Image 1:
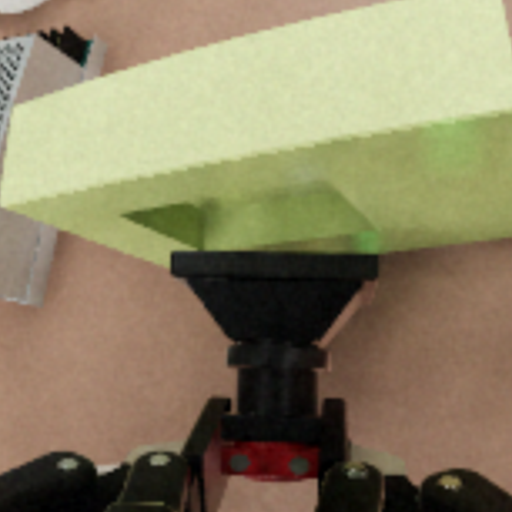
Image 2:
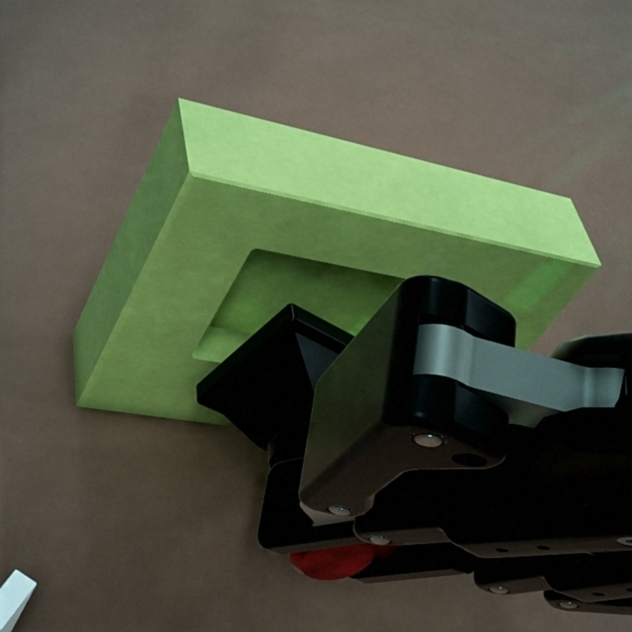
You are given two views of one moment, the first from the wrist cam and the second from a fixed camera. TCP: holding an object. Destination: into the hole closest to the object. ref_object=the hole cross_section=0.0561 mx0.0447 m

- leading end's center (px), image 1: (280, 267)
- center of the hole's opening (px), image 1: (253, 222)
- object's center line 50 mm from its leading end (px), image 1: (275, 452)
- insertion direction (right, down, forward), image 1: [-0.04, -0.96, 0.28]
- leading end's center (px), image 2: (311, 377)
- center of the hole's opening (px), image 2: (314, 322)
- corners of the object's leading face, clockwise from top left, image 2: (193, 384), (289, 299), (426, 371), (330, 445)
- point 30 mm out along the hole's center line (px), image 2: (334, 409)
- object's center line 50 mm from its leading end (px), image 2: (339, 531)
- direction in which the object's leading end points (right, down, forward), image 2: [-0.14, -0.72, 0.68]
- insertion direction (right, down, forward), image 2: [-0.17, -0.75, 0.64]
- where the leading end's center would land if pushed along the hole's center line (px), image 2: (305, 349)
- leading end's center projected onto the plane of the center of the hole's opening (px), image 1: (280, 232)
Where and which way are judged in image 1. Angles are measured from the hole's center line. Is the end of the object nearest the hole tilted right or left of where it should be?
right
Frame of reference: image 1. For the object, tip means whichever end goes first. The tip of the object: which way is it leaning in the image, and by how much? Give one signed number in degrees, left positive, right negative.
-3°
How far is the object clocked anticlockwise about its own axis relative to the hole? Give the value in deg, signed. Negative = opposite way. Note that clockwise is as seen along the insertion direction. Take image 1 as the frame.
-17
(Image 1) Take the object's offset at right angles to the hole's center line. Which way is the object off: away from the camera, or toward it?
away
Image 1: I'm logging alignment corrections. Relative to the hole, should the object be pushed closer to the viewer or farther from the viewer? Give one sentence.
It should be pushed closer to the viewer.
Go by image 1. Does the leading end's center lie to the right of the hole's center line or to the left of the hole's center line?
right
